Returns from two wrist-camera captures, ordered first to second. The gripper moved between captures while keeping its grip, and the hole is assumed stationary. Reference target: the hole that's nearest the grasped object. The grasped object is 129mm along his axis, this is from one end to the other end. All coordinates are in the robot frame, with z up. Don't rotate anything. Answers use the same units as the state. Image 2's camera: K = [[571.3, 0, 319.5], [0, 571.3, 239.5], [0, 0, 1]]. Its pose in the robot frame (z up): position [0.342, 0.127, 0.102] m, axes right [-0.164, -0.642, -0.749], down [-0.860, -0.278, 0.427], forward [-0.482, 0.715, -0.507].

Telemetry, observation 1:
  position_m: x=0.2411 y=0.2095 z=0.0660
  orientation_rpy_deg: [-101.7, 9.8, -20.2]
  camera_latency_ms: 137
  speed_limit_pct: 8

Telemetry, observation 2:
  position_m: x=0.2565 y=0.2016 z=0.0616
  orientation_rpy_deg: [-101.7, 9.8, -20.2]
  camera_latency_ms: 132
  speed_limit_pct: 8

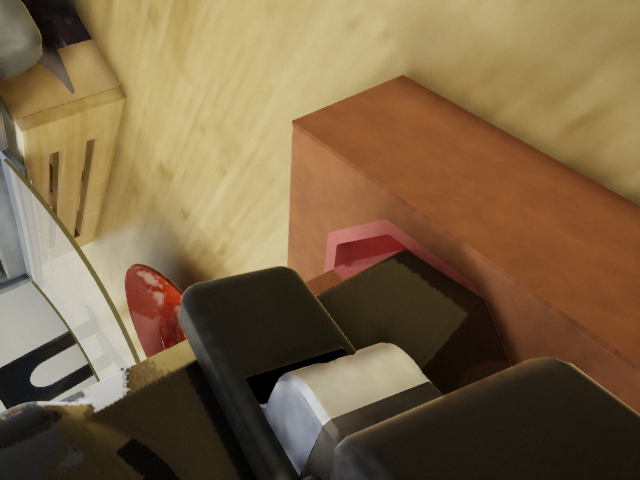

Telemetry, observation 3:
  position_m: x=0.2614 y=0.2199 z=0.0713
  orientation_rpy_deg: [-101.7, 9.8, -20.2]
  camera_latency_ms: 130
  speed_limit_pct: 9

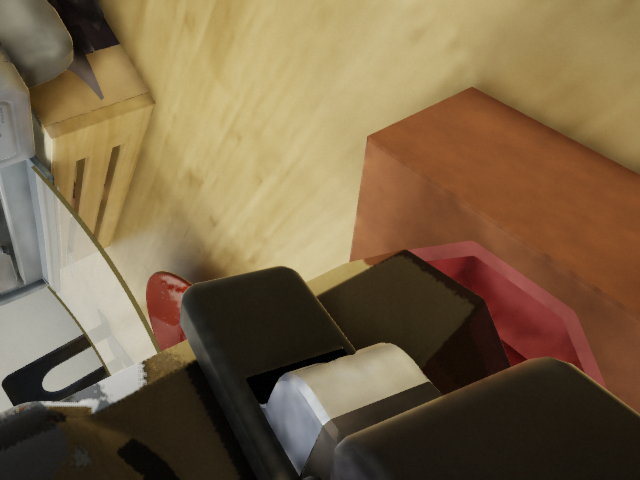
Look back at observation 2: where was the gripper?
x=0.2565 y=0.2016 z=0.0616

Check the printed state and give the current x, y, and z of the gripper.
x=0.2614 y=0.2199 z=0.0713

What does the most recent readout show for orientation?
[-101.7, 9.8, -20.2]
